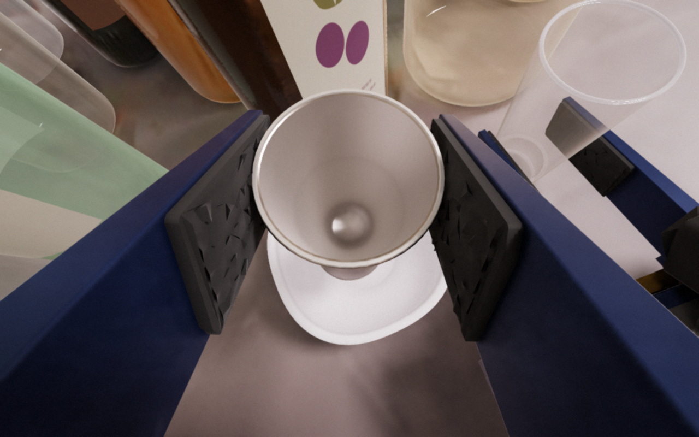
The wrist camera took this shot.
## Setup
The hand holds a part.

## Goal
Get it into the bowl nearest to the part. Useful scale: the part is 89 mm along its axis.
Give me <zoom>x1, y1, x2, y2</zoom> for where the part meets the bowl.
<zoom>230, 100, 540, 410</zoom>
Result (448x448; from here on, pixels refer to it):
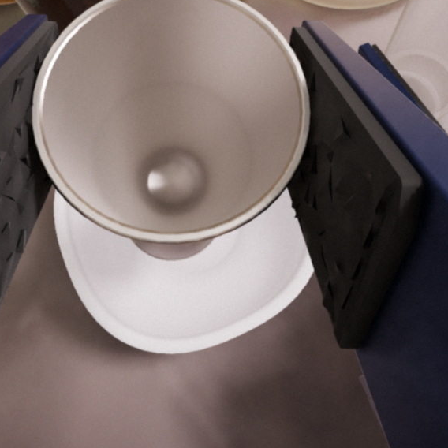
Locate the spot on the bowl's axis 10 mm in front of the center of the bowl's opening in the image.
(178, 203)
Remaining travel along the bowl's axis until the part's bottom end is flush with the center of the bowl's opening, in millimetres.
Can't tell exactly from nearly end-on: about 15 to 33 mm. A side view would settle it.
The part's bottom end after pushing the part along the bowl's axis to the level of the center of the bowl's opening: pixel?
(179, 219)
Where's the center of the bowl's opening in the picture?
(181, 208)
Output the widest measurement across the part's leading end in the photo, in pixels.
102 px
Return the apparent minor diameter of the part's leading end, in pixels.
100 px
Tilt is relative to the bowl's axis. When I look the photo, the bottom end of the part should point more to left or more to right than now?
right
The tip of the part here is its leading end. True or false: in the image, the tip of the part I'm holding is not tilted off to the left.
False
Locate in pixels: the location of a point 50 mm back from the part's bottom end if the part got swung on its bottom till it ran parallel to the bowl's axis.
(144, 168)
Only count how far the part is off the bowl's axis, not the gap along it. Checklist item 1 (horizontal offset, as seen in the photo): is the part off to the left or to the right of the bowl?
Left
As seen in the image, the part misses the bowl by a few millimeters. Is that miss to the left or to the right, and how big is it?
To the left, 1 mm
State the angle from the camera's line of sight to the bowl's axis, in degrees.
13°
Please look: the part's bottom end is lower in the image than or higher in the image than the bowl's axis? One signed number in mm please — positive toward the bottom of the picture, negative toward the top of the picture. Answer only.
+4
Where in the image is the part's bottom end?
(172, 209)
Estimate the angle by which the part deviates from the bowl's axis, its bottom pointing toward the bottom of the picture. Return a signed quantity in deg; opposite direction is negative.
-1
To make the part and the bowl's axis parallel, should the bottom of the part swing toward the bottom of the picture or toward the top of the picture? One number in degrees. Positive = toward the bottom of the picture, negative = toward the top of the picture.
+1
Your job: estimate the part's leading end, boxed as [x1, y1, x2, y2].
[121, 160, 223, 260]
